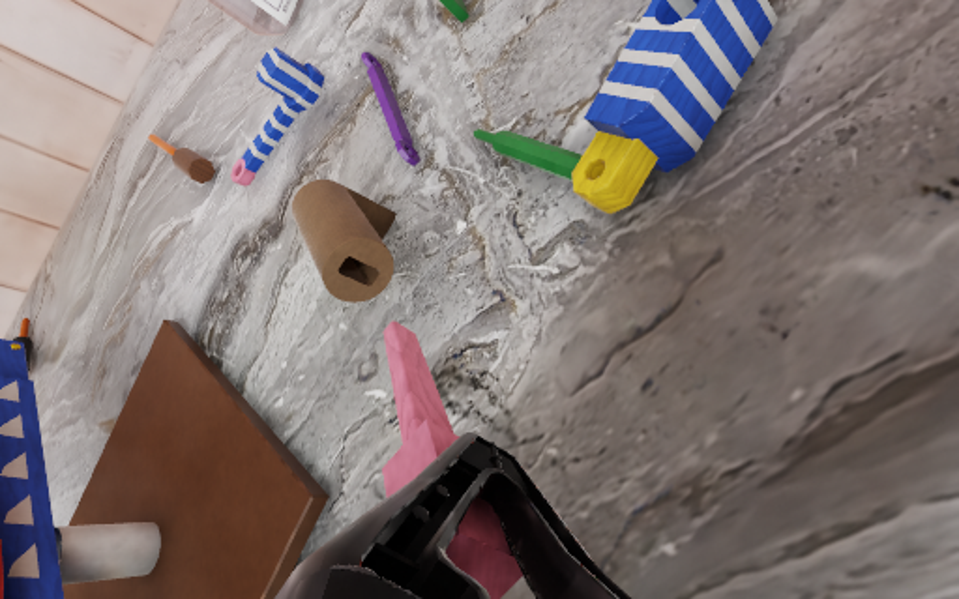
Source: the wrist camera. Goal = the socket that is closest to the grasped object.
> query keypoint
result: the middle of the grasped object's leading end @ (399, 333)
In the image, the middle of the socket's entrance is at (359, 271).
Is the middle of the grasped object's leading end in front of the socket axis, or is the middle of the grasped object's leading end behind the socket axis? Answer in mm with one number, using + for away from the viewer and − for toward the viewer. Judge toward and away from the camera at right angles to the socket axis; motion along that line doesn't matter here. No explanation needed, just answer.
7.1

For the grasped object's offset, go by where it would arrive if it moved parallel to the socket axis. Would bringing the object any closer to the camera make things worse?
No

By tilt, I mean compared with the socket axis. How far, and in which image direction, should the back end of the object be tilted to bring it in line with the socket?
7° to the right

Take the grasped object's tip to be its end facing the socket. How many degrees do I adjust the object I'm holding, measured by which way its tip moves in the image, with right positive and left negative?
-7°

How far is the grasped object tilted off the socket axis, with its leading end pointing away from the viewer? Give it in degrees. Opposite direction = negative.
10

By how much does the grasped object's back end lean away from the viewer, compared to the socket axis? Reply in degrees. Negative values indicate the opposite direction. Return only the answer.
-10

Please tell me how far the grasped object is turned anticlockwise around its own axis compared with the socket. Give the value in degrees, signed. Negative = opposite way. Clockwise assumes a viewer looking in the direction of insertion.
-5
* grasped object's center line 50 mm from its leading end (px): (427, 432)
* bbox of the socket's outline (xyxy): [336, 255, 381, 287]
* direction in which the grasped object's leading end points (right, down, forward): [-0.26, -0.43, 0.86]
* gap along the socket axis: 31.9 mm
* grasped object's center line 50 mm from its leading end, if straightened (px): (462, 440)
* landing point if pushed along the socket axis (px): (370, 284)
